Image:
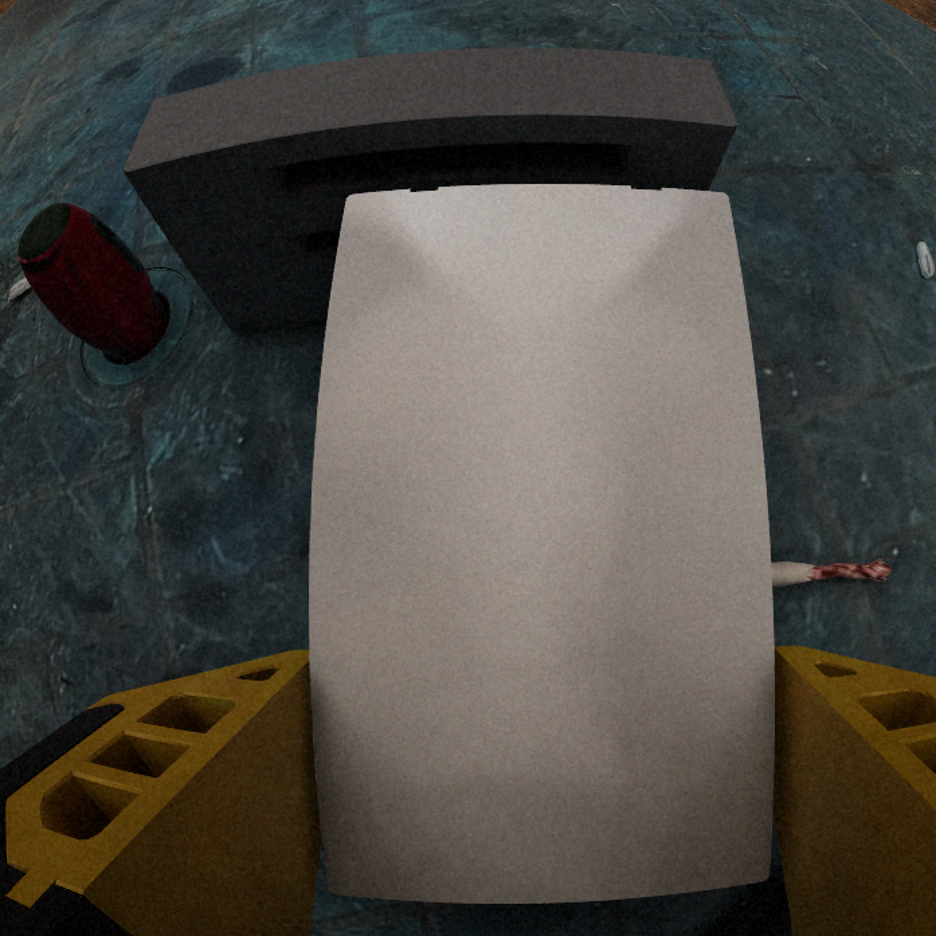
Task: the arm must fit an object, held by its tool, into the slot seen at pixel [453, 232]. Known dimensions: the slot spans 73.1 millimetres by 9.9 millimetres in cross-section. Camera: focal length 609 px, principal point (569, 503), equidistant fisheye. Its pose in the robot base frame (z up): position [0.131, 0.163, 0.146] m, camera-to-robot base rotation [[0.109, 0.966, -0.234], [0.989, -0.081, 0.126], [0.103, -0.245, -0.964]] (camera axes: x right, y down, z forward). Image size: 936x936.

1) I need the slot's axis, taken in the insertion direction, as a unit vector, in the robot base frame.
[-1.00, 0.00, 0.00]
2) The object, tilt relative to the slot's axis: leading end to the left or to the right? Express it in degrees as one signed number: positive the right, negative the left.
4.5
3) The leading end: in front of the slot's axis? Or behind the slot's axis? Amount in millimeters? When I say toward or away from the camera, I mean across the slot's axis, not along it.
In front, 25 mm
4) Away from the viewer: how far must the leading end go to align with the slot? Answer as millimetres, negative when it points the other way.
25
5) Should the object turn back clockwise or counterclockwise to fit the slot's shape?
clockwise
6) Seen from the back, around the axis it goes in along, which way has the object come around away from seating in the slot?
Counterclockwise
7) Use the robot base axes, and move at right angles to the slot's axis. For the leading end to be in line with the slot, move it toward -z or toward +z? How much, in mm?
-z, 26 mm
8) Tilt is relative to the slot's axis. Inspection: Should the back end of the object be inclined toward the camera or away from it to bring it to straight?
The back end should be inclined 4.2° toward the camera.
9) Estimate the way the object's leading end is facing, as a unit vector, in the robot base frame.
[-0.99, 0.08, 0.08]
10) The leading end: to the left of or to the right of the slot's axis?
Right
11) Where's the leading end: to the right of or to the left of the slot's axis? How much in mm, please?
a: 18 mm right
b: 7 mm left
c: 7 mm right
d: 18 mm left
a
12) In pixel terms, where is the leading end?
(536, 193)
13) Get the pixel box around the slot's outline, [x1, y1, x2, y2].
[298, 215, 612, 257]
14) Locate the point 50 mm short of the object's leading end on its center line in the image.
(538, 447)
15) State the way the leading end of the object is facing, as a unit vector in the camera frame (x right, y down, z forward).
[-0.03, -0.99, 0.17]
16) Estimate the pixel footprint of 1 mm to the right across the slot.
4.3
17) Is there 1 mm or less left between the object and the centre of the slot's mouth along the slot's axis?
No
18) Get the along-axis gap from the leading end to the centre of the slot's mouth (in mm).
13 mm
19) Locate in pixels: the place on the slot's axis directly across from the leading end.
(454, 275)
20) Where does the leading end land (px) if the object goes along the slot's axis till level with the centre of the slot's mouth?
(531, 149)
